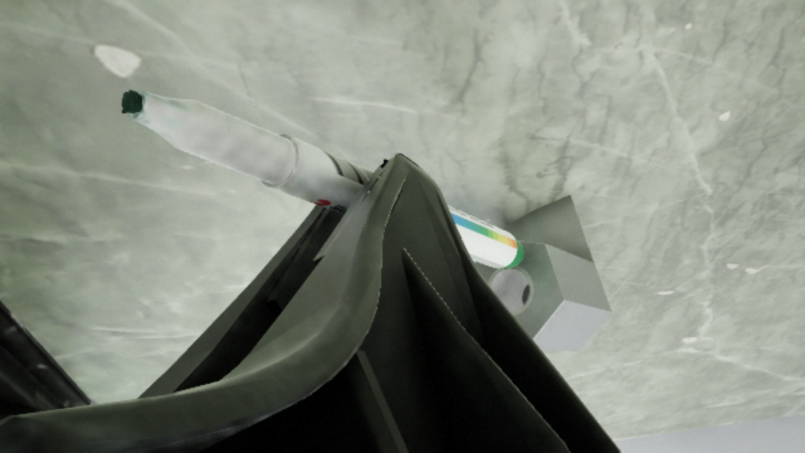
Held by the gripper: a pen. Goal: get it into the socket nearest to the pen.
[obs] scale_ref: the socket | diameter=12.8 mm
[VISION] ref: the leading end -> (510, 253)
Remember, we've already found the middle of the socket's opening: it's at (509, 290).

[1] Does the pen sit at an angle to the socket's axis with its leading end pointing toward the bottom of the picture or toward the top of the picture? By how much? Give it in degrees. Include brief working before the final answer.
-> Leading end at (510, 253)
50 mm back along its center line: (423, 218)
If it were straight, that would be at (418, 222)
The difference has a component of 4.7 px toward the top of the picture
At about 4.22 px/mm, that's 4.7 / 4.22 = 1.1 mm
Its tail end leans asin(1.1 / 50) = 1° that way, so its leading end points toward the bottom of the picture
=> Down, 1°

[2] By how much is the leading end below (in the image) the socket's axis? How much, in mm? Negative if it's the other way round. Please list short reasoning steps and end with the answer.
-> Leading end at (510, 253), socket at (509, 290)
Gap along the axis ≈ 2.3 mm
Pushed straight in, it lands at (513, 254)
Its miss has a component of 35.2 px toward the top of the picture
Scale that way ≈ 3.37 px/mm
Offset = 35.2 / 3.37 = 10.4 mm
=> -10.4

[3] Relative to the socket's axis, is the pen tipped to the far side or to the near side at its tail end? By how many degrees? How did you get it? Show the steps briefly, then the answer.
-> If it were straight, the pen would be seen about 27° from end-on
It's seen about 26° from end-on
Its tail end leans 27 - 26 = 1° to the near side, so its leading end points to the far side
=> Near side, 1°

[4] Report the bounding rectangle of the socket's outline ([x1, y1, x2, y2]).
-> [490, 268, 529, 311]

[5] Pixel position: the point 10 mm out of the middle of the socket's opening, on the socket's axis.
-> (494, 286)

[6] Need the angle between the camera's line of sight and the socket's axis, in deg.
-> 26°

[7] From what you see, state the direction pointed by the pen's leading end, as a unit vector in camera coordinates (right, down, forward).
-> [0.54, 0.20, 0.82]

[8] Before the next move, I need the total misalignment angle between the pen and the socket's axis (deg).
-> 2°
